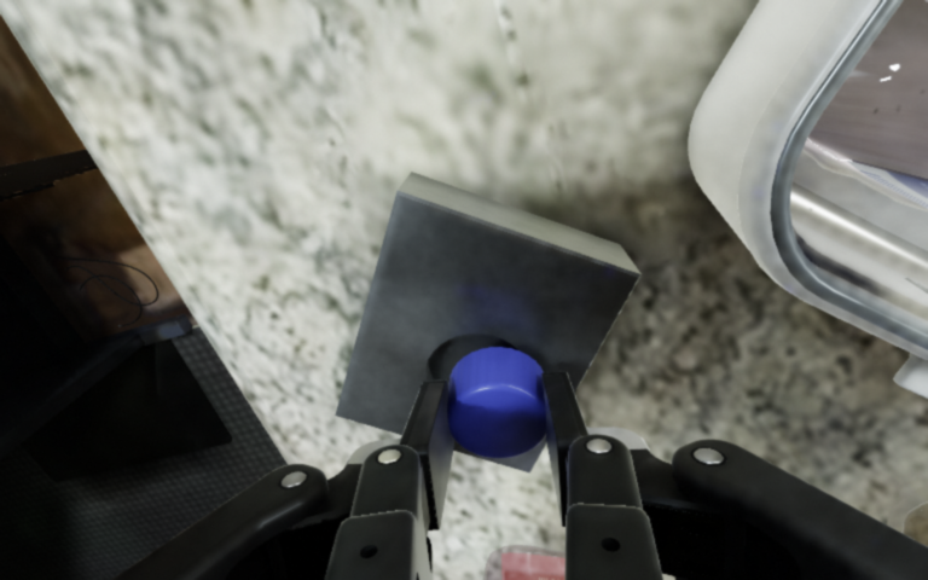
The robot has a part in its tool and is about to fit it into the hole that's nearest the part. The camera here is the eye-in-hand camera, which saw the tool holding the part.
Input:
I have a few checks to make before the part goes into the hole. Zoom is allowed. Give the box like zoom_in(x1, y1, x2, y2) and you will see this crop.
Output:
zoom_in(370, 250, 620, 500)
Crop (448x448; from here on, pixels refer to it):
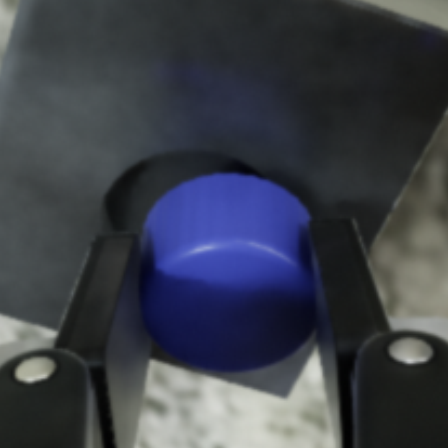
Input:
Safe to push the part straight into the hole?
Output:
No. Swing the part's tail end 5° toward the camera, pivoting on its leading end. Shift the part 6.6 mm left and 3.0 mm away from the camera. Then push it straight in.
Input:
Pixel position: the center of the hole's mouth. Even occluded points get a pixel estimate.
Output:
(192, 231)
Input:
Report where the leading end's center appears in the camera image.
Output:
(228, 243)
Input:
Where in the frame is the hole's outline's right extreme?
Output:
(288, 233)
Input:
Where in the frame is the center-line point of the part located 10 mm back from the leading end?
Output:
(229, 283)
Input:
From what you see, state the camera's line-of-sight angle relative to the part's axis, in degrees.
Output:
42
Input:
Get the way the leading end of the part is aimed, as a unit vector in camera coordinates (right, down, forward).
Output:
[0.05, -0.50, 0.86]
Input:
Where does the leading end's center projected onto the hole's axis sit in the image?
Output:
(191, 255)
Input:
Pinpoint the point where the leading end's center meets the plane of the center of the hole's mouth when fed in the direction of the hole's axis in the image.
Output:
(228, 218)
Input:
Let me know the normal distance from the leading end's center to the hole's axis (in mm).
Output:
7.3
